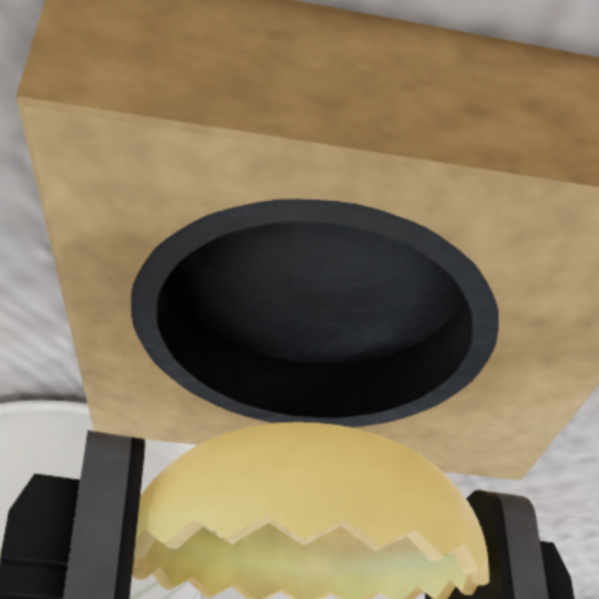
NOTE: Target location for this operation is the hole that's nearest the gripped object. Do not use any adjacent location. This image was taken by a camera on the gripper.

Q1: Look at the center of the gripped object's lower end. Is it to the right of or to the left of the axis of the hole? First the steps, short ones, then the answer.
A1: Leading end at (312, 447), hole at (314, 336)
Gap along the axis ≈ 18.8 mm
Pushed straight in, it lands at (319, 334)
Its miss has a component of 4.3 px to the right
Scale that way ≈ 6.83 px/mm
Offset = 4.3 / 6.83 = 0.6 mm
Answer: Right
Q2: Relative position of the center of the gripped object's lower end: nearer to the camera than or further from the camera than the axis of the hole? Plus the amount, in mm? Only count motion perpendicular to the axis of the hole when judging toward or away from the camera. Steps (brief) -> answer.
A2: Leading end at (312, 447), hole at (314, 336)
Gap along the axis ≈ 18.8 mm
Pushed straight in, it lands at (319, 334)
Its miss has a component of 2.0 px nearer to the camera
Scale that way ≈ 4.15 px/mm
Offset = 2.0 / 4.15 = 0.5 mm
Answer: Nearer, 0.5 mm
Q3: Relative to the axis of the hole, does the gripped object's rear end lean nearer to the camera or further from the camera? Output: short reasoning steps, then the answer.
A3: If it were straight, the gripped object would be seen about 61° from end-on
It's seen about 71° from end-on
Its rear end leans 71 - 61 = 10° further from the camera, so its leading end points nearer to the camera
Answer: Further
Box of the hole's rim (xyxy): [156, 221, 472, 417]
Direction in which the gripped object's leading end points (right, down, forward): [0.04, -0.96, 0.28]
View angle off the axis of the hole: 53°
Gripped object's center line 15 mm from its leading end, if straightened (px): (306, 549)
